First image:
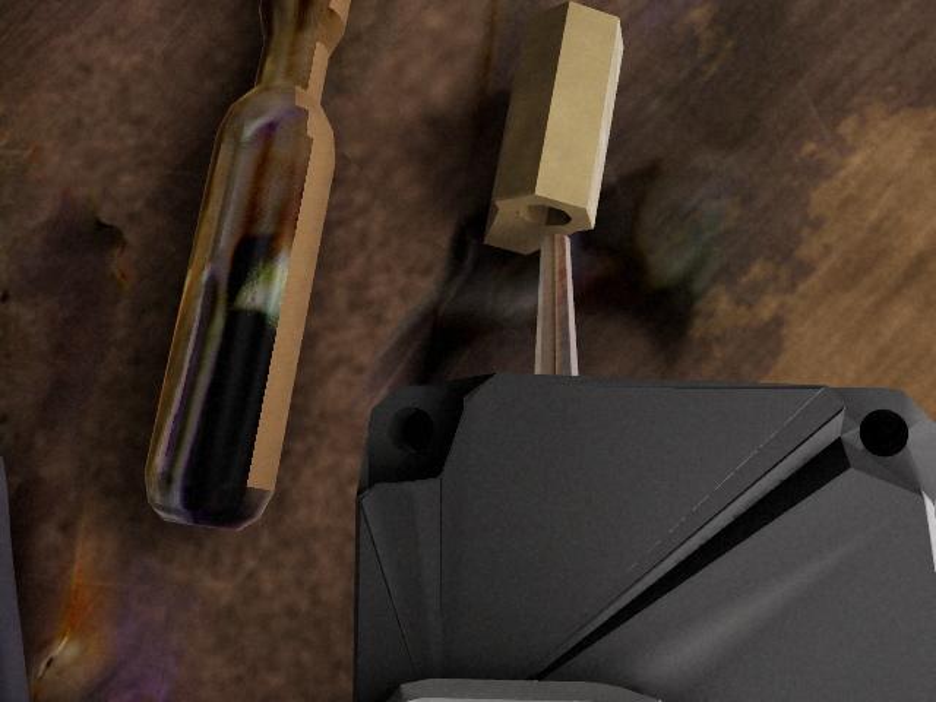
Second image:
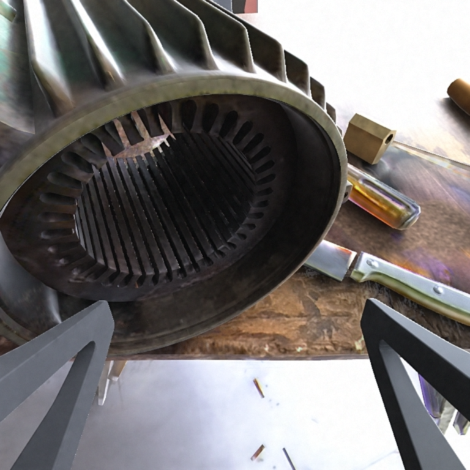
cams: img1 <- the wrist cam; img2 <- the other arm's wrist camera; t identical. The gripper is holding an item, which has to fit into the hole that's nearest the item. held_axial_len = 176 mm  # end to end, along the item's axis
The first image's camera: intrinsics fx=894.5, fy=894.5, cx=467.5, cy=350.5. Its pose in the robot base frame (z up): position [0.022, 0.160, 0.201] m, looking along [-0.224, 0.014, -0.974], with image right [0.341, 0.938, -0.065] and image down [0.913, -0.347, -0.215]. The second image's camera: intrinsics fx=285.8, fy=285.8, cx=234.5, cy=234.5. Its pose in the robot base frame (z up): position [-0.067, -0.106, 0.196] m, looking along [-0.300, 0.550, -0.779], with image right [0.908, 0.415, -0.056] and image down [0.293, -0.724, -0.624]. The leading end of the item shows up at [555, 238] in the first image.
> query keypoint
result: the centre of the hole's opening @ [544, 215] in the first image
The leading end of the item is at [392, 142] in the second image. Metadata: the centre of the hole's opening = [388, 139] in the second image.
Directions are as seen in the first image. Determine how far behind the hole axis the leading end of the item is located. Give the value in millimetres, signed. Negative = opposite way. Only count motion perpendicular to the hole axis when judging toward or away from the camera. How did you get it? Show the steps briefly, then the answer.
The first image: leading end at [555, 238], hole at [544, 215]
The second image: leading end at [392, 142], hole at [388, 139]
Let g be the gap along the axis, d the offset away from the first image's camera, and s the offset to the right in the first image
s ≈ 3.1 mm
In the first image it looks 4.4 mm out along the axis: 0.93 g + 0.36 d = 4.4
In the second image it looks 1.3 mm across the axis (down is positive): 0.86 d - 0.52 s = 1.3
Solving: g = 3.4 mm, d = 3.4 mm
=> 3.4
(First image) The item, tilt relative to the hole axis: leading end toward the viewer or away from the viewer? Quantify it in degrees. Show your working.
If it were straight, the item would be seen about 70° from end-on
It's seen about 70° from end-on
Its rear end leans 70 - 70 = 0°
=> 0°
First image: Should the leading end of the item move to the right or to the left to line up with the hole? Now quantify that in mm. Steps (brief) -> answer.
Leading end at [555, 238], hole at [544, 215]
Gap along the axis ≈ 3.4 mm
Pushed straight in, it lands at [557, 223]
Its miss has a component of 14.8 px to the right
Scale that way ≈ 4.71 px/mm
Offset = 14.8 / 4.71 = 3.1 mm
=> 3.1 mm left
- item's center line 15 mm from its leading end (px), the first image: [555, 306]
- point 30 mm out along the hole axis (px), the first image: [520, 352]
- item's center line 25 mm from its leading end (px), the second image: [417, 152]
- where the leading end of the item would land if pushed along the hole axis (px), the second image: [389, 141]
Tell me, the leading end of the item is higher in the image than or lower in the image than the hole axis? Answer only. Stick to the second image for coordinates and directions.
lower
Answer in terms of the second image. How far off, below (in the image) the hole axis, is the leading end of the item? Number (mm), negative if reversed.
1.3
